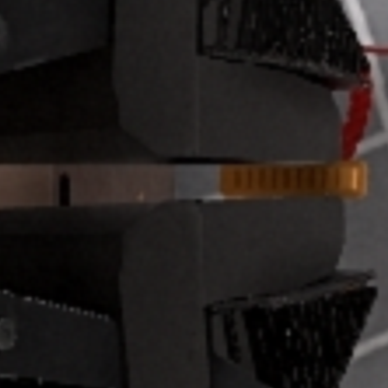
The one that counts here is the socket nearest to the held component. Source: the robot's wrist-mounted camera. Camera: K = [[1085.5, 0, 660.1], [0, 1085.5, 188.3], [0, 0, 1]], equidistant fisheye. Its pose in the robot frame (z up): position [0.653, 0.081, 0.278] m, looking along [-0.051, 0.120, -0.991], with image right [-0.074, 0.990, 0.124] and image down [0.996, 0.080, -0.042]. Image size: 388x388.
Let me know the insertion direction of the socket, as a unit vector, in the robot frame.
[0.08, -1.00, 0.00]
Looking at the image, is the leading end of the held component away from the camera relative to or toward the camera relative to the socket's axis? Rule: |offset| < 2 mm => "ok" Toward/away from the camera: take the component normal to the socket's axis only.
ok
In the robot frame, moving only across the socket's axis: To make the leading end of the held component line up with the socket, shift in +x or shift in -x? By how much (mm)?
+x, 2.6 mm
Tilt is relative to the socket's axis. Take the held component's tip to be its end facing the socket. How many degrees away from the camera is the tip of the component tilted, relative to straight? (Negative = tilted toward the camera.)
11°
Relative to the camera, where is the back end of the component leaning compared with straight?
Toward the camera
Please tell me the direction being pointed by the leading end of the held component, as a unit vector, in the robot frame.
[0.07, -0.98, -0.20]
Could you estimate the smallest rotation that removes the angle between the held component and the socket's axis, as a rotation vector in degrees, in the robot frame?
[-11, -1, 0]
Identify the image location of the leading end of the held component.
(221, 179)
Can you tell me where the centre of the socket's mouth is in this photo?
(64, 193)
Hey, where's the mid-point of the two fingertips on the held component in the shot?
(320, 179)
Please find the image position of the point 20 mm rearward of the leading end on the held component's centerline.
(314, 179)
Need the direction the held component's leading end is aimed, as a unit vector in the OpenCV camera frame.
[-1.00, 0.00, 0.07]
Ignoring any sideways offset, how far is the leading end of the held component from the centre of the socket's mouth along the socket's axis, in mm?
34.0 mm
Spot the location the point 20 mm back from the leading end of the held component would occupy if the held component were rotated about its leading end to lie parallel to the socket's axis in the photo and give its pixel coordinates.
(320, 179)
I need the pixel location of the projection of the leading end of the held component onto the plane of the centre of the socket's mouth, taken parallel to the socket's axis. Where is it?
(64, 180)
